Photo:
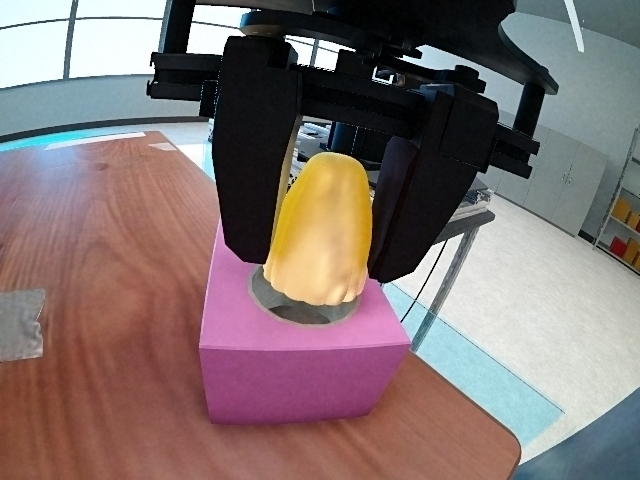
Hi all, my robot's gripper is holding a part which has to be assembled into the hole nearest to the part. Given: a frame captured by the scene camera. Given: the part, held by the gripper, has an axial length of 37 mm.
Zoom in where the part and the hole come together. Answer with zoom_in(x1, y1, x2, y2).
zoom_in(200, 130, 490, 420)
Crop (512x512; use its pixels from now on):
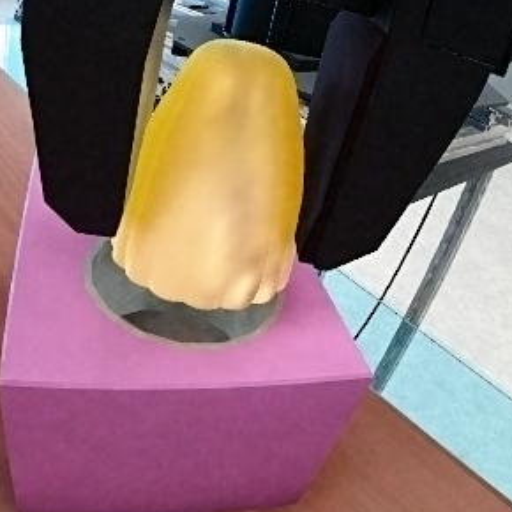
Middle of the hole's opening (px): (186, 275)
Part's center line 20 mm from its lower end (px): (225, 150)
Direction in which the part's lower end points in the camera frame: [-0.20, 0.90, 0.39]
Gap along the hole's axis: 2.5 mm
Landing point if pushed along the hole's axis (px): (198, 270)
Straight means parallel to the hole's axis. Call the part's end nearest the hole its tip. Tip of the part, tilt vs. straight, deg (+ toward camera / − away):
5°
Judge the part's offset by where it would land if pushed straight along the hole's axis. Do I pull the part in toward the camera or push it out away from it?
Pull it in toward the camera, 2.3 mm.
